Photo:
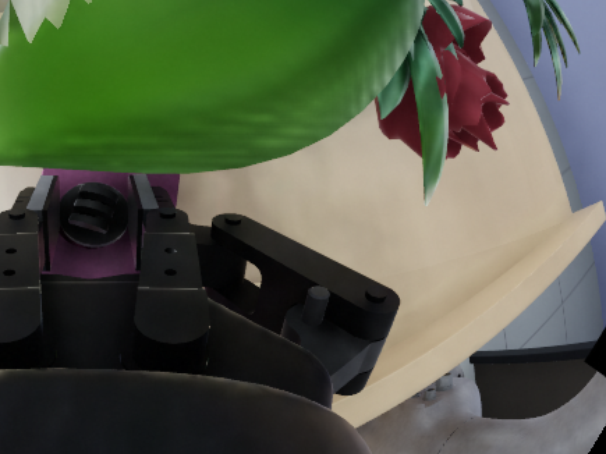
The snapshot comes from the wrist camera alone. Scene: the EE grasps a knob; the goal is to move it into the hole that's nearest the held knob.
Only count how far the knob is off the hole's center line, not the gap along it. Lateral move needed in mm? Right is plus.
-1.8 mm
